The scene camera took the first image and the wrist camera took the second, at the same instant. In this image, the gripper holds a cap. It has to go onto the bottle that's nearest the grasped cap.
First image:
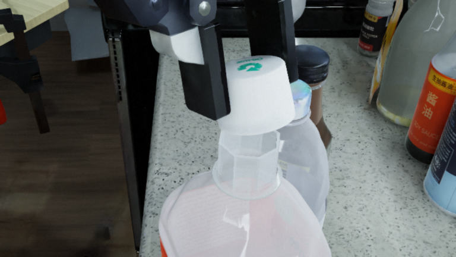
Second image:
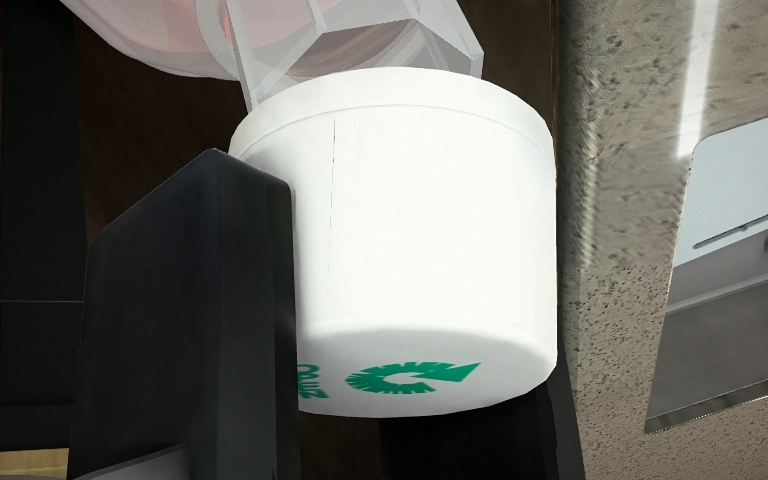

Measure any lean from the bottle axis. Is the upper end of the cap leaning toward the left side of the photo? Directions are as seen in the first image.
Yes

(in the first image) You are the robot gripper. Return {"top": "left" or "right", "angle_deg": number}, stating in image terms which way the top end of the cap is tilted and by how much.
{"top": "left", "angle_deg": 13}

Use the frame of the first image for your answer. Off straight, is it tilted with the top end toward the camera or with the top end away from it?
Top away

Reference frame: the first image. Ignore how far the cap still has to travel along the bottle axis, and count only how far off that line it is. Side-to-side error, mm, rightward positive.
2.3 mm

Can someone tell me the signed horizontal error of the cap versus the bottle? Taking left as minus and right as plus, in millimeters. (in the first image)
+2.3 mm
